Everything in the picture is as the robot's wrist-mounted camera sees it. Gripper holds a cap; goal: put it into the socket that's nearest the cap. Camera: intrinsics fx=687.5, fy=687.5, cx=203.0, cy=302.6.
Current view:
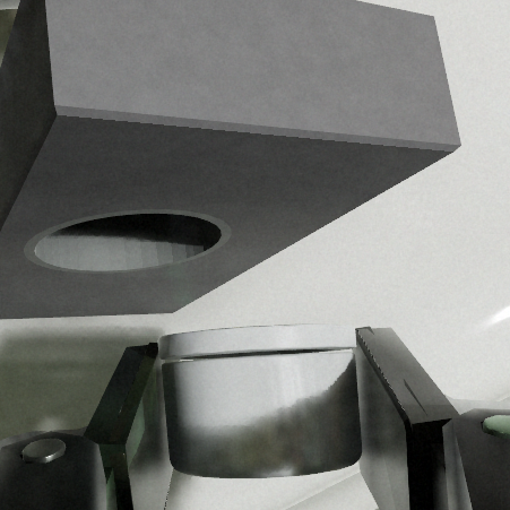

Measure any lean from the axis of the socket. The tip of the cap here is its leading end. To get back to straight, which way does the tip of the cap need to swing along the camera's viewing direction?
Away from the camera
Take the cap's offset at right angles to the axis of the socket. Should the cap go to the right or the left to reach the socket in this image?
The left
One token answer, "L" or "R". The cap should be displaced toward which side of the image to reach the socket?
L
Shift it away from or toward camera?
Away
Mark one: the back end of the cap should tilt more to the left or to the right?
right
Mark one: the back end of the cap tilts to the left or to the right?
left
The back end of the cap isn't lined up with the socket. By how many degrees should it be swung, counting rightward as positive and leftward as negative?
+4°
